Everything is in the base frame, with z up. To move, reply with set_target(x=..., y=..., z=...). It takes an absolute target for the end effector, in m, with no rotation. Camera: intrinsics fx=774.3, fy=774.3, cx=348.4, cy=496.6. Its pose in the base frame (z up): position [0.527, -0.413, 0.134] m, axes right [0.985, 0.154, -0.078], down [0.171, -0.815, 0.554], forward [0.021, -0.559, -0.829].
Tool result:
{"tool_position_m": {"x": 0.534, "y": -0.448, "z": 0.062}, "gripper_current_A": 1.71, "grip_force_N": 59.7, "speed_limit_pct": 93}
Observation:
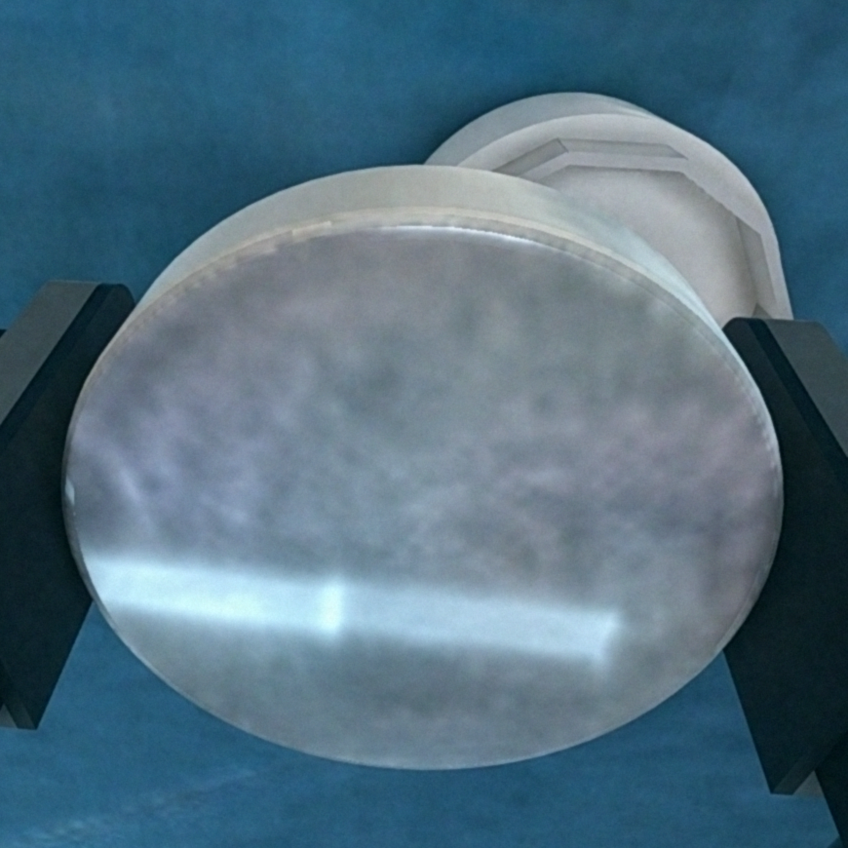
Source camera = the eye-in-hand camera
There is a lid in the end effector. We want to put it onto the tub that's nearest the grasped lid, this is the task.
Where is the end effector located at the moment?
{"x": 0.534, "y": -0.448, "z": 0.062}
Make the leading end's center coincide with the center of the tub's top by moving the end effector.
set_target(x=0.556, y=-0.446, z=0.027)
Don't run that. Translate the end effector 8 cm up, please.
set_target(x=0.534, y=-0.448, z=0.142)
